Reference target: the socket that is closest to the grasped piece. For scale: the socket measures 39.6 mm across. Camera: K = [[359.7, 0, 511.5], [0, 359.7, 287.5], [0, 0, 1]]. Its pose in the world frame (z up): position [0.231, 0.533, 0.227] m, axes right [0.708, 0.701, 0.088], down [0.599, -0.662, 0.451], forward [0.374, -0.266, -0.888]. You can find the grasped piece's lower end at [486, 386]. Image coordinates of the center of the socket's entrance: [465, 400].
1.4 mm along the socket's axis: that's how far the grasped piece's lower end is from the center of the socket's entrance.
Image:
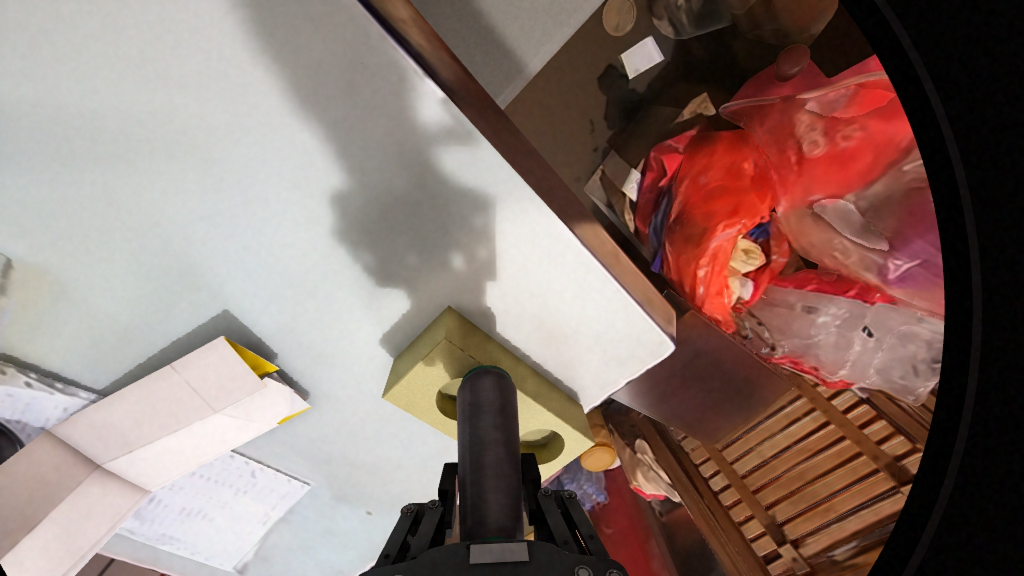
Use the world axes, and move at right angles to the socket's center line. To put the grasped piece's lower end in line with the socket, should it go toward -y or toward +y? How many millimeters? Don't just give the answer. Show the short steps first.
Move to the right ≈ -14.5 mm, along [0.74, 0.67, 0.00]
Move further from the camera ≈ 13.5 mm, along [0.67, -0.74, 0.00]
y: -14.5 × 0.67 + 13.5 × -0.74 = -19.7 mm
Final answer: 19.7 mm -y
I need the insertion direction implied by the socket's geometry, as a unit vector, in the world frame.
[0.00, 0.00, -1.00]
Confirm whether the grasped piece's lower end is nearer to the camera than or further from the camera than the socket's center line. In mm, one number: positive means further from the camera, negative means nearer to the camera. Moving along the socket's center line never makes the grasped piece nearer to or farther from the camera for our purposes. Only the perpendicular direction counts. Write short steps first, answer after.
Leading end at [486, 386], socket at [465, 400]
Gap along the axis ≈ 1.4 mm
Pushed straight in, it lands at [486, 384]
Its miss has a component of 15.2 px nearer to the camera
Scale that way ≈ 1.13 px/mm
Offset = 15.2 / 1.13 = 13.5 mm
Final answer: -13.5
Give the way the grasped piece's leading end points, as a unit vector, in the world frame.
[0.01, -0.01, -1.00]
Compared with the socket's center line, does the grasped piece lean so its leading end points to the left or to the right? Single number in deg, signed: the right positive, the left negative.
0
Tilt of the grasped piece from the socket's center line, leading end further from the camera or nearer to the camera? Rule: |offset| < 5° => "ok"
ok
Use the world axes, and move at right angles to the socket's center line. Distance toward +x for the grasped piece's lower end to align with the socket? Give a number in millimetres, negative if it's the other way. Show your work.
Move to the right ≈ -14.5 mm, along [0.74, 0.67, 0.00]
Move further from the camera ≈ 13.5 mm, along [0.67, -0.74, 0.00]
x: -14.5 × 0.74 + 13.5 × 0.67 = -1.7 mm
Final answer: -1.7
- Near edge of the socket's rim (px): [464, 377]
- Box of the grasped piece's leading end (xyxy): [460, 365, 512, 405]
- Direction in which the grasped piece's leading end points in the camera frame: [-0.09, -0.43, 0.90]
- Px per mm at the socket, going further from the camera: 1.1
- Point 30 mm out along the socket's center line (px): [463, 436]
